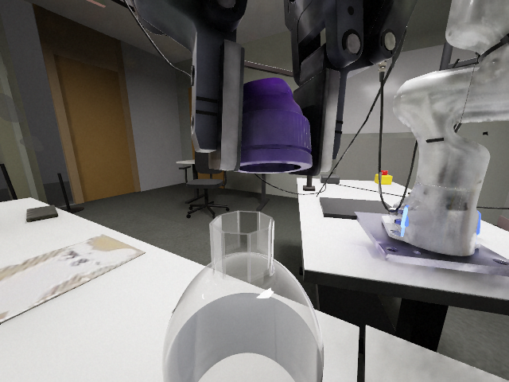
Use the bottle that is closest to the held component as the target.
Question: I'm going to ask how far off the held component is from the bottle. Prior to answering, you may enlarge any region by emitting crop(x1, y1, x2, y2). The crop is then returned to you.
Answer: crop(120, 20, 390, 290)
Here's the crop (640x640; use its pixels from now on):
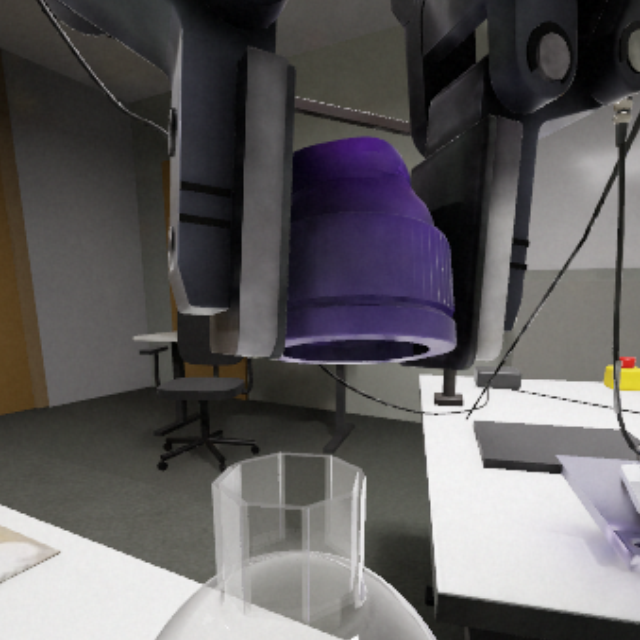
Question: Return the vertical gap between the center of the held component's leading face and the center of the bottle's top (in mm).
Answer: 22 mm
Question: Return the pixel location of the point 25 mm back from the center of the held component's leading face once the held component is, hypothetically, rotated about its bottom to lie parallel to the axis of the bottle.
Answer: (356, 187)
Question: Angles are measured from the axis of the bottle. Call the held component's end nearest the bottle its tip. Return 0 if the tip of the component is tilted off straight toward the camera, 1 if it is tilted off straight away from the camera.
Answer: 0
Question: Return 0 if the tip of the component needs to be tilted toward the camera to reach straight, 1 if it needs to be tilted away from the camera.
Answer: 1
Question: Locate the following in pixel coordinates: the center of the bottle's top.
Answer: (290, 476)
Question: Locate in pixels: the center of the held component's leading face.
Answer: (353, 353)
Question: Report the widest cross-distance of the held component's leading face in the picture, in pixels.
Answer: 201 px
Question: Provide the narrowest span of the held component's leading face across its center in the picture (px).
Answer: 29 px
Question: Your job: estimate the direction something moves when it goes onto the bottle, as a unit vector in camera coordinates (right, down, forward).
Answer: [0.00, 0.97, 0.23]
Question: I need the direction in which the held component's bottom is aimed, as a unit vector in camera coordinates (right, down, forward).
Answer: [0.01, 1.00, -0.03]
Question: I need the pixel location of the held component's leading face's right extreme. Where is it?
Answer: (452, 352)
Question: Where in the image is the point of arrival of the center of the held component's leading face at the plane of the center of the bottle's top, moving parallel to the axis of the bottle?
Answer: (350, 477)
